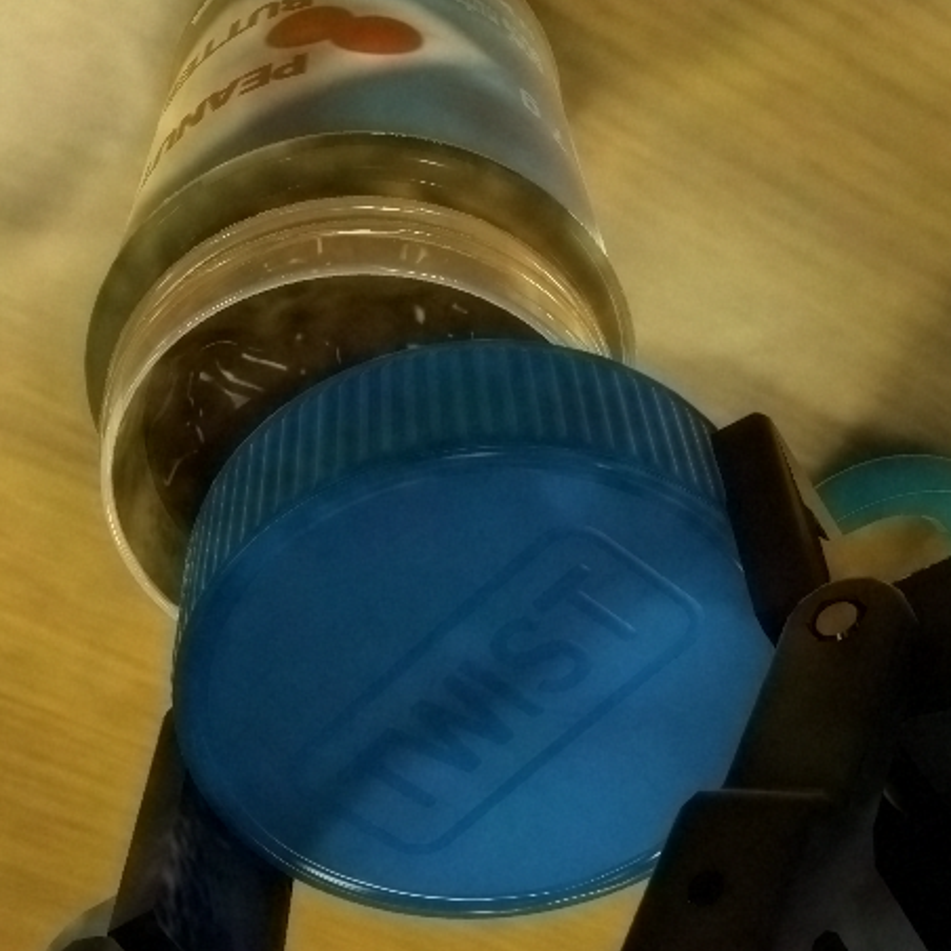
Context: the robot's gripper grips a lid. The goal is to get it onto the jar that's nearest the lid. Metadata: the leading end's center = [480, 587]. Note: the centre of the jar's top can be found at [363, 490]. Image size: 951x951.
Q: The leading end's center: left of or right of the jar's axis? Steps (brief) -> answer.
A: Leading end at [480, 587], jar at [363, 490]
Gap along the axis ≈ 4.8 mm
Pushed straight on, it lands at [477, 561]
Its miss has a component of 110.7 px right
Scale that way ≈ 8.03 px/mm
Offset = 110.7 / 8.03 = 13.8 mm
So: Right
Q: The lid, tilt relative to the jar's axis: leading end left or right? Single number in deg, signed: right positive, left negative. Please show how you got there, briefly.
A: Leading end at [480, 587]
10 mm back along its center line: [486, 645]
If it were straight, that would be at [485, 646]
The difference has a component of 0.4 px right
At about 8.49 px/mm, that's 0.4 / 8.49 = 0.0 mm
Its back end leans asin(0.0 / 10) = 0° that way
So: 0
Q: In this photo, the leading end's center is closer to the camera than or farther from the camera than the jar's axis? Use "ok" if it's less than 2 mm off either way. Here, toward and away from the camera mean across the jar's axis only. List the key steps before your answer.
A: Leading end at [480, 587], jar at [363, 490]
Gap along the axis ≈ 4.8 mm
Pushed straight on, it lands at [477, 561]
Its miss has a component of 76.9 px farther from the camera
Scale that way ≈ 6.3 px/mm
Offset = 76.9 / 6.3 = 12.2 mm
So: Farther
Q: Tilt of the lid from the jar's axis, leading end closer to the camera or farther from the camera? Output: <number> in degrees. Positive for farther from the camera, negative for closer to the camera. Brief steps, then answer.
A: If it were straight, the lid would be seen about 42° from end-on
It's seen about 41° from end-on
Its back end leans 42 - 41 = 1° closer to the camera, so its leading end points farther from the camera
So: +1
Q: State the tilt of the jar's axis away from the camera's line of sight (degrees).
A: 39
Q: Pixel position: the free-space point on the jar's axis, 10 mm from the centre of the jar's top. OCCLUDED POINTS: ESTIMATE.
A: [363, 545]
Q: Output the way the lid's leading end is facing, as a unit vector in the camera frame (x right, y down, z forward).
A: [-0.06, -0.44, 0.90]
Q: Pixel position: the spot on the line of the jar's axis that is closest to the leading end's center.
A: [363, 516]
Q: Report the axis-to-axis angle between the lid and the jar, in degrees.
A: 1
